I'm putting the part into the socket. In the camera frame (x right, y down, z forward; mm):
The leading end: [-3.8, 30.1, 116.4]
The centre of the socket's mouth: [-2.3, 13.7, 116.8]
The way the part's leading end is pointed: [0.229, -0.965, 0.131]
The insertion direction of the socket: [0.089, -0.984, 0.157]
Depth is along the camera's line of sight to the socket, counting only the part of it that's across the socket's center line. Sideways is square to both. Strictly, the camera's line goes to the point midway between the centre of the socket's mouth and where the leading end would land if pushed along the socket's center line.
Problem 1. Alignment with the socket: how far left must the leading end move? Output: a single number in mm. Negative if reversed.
0

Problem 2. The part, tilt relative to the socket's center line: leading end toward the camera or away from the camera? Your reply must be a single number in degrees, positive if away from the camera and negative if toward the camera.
-1

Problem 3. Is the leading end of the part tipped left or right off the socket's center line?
right
